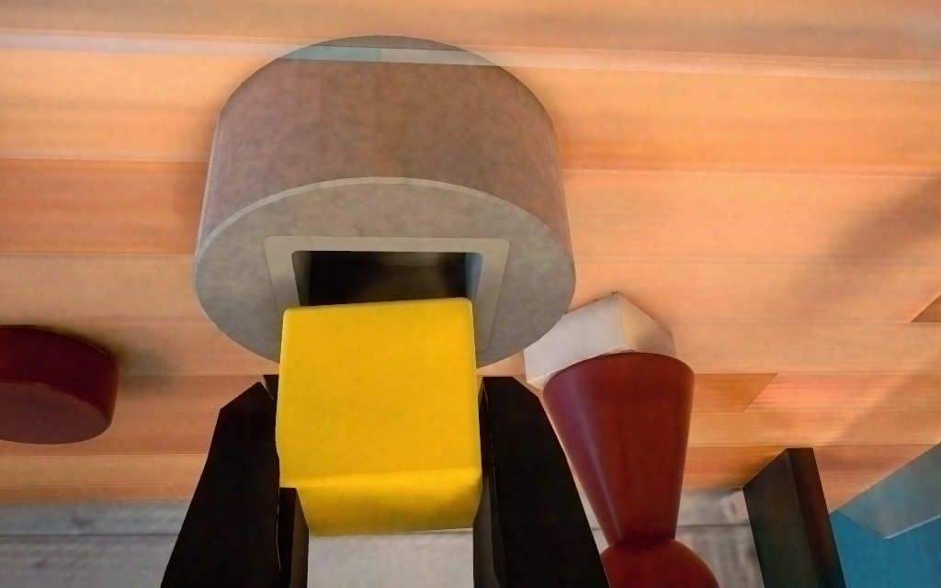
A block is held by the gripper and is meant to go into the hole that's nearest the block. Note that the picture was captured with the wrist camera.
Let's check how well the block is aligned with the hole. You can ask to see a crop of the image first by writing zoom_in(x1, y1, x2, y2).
zoom_in(150, 158, 580, 588)
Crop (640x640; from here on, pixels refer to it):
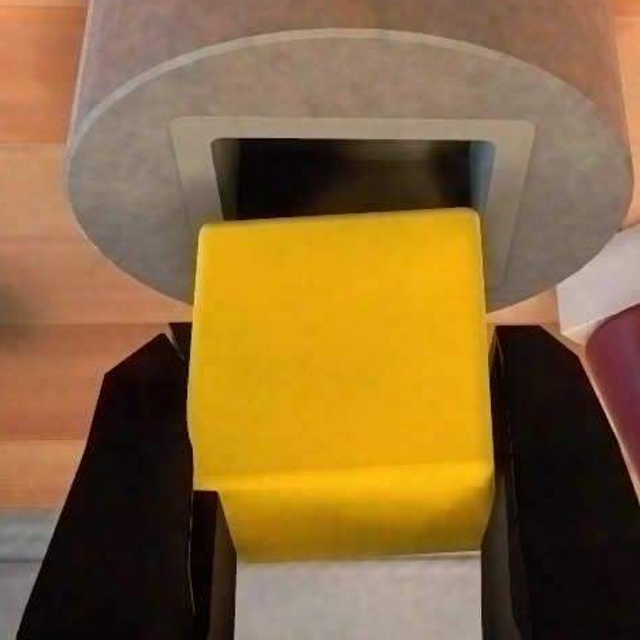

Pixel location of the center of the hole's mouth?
(354, 213)

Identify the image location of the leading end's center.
(354, 273)

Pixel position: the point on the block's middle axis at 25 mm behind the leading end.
(354, 486)

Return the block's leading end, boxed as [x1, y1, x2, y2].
[196, 201, 485, 332]

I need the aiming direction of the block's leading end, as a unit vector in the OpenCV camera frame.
[-0.05, -0.86, 0.50]

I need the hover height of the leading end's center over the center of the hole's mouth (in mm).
6.3 mm

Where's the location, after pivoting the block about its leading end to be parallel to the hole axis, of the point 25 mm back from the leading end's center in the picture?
(353, 484)

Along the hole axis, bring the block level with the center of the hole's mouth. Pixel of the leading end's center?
(354, 226)

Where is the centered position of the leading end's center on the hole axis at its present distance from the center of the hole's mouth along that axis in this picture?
(354, 260)

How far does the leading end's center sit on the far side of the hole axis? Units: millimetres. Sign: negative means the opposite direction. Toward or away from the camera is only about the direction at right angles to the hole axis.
+3.0

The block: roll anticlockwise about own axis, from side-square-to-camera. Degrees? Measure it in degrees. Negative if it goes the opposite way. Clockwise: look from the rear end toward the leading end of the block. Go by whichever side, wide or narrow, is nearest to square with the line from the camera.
+7

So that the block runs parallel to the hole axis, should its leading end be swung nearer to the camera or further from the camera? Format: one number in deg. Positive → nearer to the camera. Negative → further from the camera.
-2

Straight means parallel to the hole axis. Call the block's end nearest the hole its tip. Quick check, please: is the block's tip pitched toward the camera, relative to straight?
Yes

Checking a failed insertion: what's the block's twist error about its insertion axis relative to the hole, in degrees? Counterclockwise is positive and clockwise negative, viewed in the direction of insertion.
7°
